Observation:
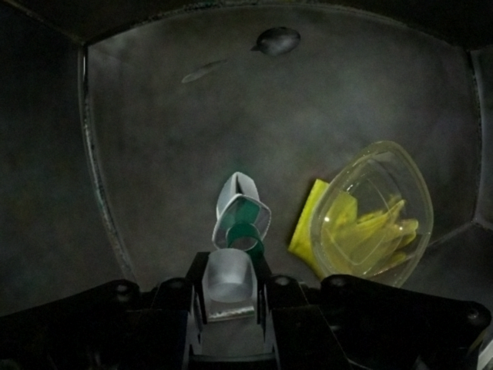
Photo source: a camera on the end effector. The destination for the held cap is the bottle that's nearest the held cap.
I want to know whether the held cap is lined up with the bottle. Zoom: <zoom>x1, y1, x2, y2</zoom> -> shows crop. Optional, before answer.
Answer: <zoom>180, 230, 300, 350</zoom>
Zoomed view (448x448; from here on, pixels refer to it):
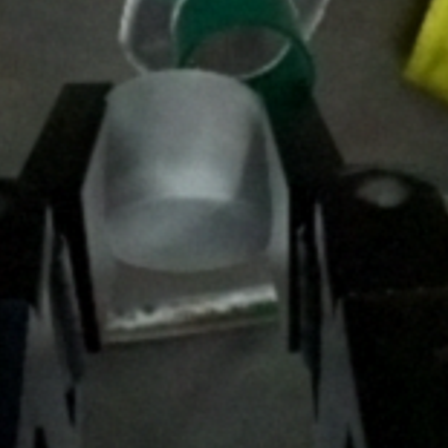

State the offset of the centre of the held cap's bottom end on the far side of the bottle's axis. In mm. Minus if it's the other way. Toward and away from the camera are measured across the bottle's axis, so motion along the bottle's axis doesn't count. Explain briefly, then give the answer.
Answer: Leading end at (181, 118), bottle at (245, 81)
Gap along the axis ≈ 6.5 mm
Pushed straight on, it lands at (180, 94)
Its miss has a component of 6.7 px away from the camera
Scale that way ≈ 5.85 px/mm
Offset = 6.7 / 5.85 = 1.1 mm
Answer: +1.1

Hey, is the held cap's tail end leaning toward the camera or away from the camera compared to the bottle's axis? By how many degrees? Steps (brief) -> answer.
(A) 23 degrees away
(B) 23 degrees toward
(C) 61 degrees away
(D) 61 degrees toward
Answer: Leading end at (181, 118)
10 mm back along its center line: (184, 180)
If it were straight, that would be at (183, 160)
The difference has a component of 23.7 px away from the camera
At about 6.11 px/mm, that's 23.7 / 6.11 = 3.9 mm
Its tail end leans asin(3.9 / 10) = 23° that way, so its leading end points toward the camera
Answer: A

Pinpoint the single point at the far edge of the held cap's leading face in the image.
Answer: (189, 160)

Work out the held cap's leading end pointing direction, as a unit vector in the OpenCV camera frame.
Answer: [-0.09, -0.58, 0.81]

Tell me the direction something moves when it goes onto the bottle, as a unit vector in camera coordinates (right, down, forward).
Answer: [-0.10, -0.21, 0.97]

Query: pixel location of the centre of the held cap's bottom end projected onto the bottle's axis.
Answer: (250, 104)
